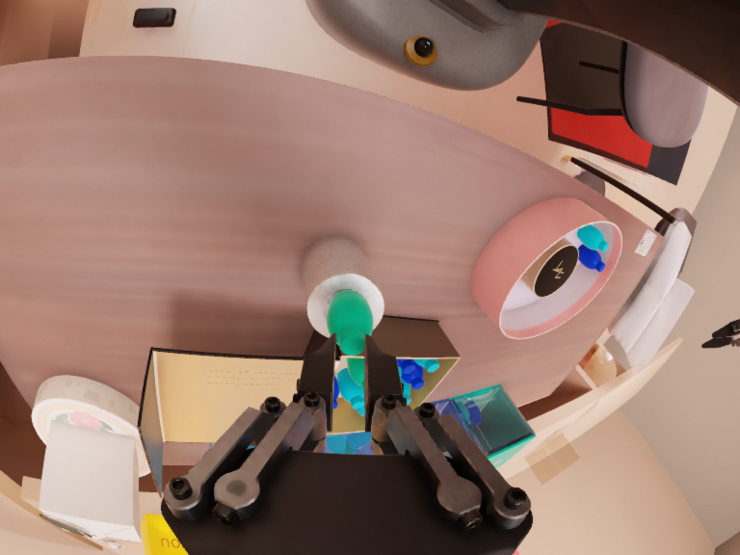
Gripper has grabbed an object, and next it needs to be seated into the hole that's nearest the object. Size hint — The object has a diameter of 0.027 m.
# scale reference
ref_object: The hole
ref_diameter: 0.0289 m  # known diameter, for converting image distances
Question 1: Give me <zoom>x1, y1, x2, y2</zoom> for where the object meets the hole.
<zoom>310, 260, 420, 370</zoom>
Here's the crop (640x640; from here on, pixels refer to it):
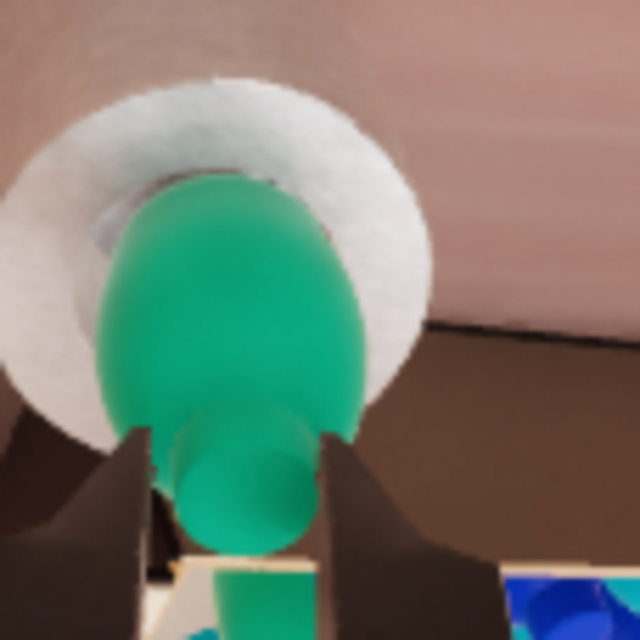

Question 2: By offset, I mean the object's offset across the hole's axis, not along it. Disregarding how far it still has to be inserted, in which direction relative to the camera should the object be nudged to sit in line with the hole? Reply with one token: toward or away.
away

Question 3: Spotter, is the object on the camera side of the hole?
Yes

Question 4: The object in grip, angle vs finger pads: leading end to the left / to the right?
left

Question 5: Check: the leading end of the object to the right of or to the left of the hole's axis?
right

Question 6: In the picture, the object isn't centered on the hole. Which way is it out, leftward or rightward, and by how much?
Rightward, 1.8 mm
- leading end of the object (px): [221, 264]
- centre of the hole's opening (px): [207, 288]
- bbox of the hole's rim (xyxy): [71, 168, 341, 400]
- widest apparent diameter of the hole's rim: 270 px
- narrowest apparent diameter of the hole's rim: 229 px
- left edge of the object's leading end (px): [112, 278]
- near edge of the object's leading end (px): [208, 168]
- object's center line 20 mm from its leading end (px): [233, 370]
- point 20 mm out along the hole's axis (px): [220, 394]
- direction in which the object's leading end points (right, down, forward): [-0.11, -0.44, 0.89]
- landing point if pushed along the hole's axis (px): [221, 263]
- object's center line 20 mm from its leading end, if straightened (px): [236, 369]
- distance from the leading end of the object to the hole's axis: 3.4 mm
